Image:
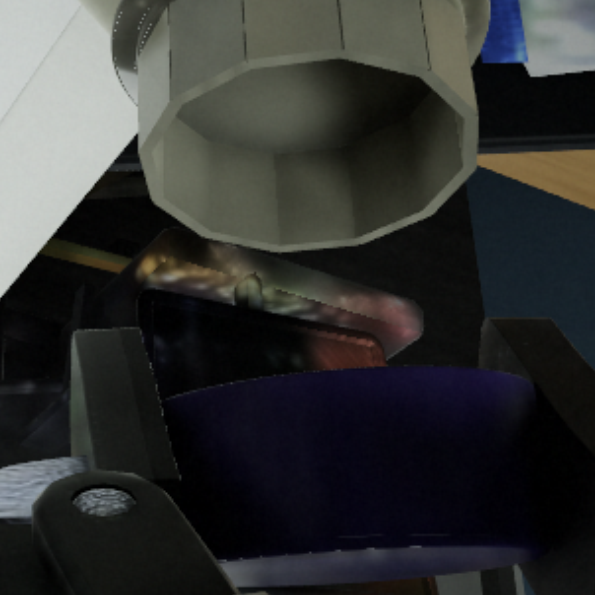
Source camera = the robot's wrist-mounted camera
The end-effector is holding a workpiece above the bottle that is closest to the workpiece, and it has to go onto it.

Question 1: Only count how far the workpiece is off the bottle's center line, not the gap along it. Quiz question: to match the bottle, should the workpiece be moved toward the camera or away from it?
Toward it
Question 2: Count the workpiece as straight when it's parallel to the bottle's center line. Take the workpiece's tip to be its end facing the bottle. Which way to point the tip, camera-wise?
Away from the camera.
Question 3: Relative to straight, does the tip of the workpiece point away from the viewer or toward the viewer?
toward
